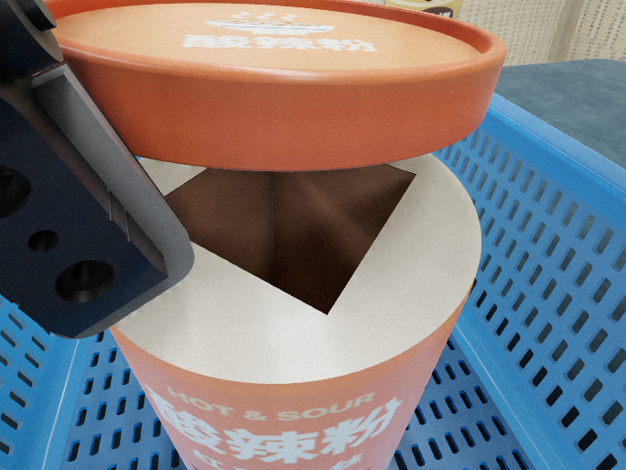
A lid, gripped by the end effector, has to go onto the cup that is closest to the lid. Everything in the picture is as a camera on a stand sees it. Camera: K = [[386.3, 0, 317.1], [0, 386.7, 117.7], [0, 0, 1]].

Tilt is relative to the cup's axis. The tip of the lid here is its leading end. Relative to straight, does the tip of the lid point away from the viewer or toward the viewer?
toward
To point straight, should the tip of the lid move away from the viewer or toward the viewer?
away
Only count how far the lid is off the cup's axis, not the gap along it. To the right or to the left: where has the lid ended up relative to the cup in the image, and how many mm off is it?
To the left, 4 mm
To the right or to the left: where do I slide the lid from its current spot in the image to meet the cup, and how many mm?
To the right, 4 mm
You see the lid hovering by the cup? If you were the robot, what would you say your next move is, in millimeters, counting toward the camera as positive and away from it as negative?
+13 mm
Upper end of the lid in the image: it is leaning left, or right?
right
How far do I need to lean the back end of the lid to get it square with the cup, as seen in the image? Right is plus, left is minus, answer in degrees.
-4°
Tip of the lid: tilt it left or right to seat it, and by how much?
Right by 4°
